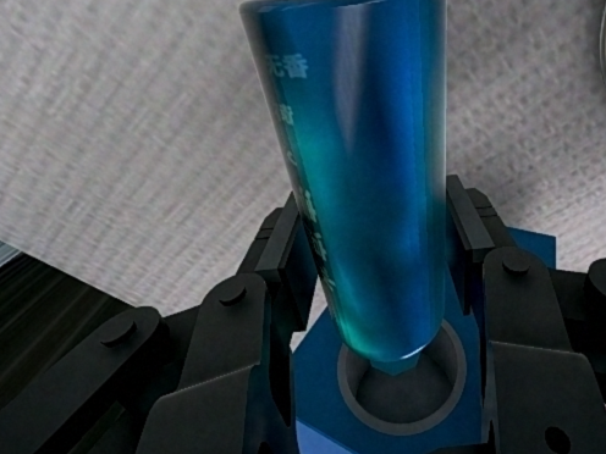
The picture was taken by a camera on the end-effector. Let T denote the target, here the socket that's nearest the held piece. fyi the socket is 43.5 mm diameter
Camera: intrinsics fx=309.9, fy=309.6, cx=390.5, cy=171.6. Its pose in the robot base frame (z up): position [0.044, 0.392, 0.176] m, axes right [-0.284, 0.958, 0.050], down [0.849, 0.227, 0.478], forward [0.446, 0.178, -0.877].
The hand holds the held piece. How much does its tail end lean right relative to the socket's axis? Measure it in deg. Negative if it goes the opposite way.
-1
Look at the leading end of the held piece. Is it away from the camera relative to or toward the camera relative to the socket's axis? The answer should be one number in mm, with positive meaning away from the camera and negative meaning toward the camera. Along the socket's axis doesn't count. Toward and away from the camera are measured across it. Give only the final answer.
4.3
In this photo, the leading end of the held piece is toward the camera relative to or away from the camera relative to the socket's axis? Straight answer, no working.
away
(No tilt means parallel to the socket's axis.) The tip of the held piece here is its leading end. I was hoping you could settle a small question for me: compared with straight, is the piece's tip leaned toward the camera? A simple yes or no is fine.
No
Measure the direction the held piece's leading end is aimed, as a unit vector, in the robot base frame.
[0.93, 0.37, -0.04]
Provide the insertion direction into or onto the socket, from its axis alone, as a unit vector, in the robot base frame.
[0.94, 0.35, 0.00]
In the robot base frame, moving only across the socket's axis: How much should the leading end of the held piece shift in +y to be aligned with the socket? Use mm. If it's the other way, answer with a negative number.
2.1
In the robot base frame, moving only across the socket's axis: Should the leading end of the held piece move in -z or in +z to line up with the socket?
+z
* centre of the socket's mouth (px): (401, 357)
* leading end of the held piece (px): (394, 344)
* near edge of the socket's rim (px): (407, 423)
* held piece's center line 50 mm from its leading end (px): (381, 254)
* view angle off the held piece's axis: 30 degrees
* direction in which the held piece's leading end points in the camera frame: [0.09, 0.85, 0.52]
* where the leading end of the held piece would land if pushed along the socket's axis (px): (394, 347)
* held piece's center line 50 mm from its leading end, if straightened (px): (384, 249)
